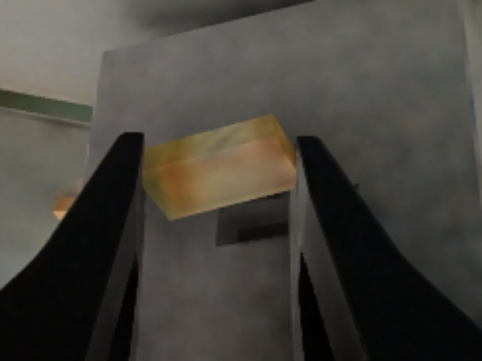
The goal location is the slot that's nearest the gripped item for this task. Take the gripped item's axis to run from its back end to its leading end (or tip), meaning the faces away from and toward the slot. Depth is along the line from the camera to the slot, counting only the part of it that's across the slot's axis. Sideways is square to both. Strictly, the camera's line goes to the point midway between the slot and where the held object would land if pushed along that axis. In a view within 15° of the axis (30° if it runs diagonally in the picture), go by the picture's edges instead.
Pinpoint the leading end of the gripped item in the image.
(236, 192)
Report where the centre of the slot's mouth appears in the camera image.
(286, 215)
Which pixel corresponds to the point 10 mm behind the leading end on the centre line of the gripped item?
(207, 152)
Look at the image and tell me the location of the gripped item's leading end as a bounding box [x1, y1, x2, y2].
[169, 164, 305, 220]
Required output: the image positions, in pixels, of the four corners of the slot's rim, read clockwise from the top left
(217, 209), (358, 183), (359, 222), (215, 247)
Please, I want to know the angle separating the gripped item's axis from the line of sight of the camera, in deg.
38°
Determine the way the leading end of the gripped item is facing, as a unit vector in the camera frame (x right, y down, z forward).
[0.33, 0.64, 0.69]
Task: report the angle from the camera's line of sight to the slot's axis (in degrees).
34°
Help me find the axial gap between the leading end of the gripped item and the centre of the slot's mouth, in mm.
12.0 mm
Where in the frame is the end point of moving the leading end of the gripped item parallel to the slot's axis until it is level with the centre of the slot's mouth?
(271, 230)
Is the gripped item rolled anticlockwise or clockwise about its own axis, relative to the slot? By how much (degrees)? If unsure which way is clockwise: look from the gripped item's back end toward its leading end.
anticlockwise, 7°
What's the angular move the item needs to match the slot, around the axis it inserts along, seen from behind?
7 degrees clockwise
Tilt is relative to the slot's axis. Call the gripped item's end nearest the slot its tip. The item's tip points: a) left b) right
a
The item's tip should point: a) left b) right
b
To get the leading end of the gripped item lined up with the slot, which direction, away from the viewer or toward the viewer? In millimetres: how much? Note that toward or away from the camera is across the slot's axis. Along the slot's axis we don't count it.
0.0 mm
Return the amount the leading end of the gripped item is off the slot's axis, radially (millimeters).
2.9 mm
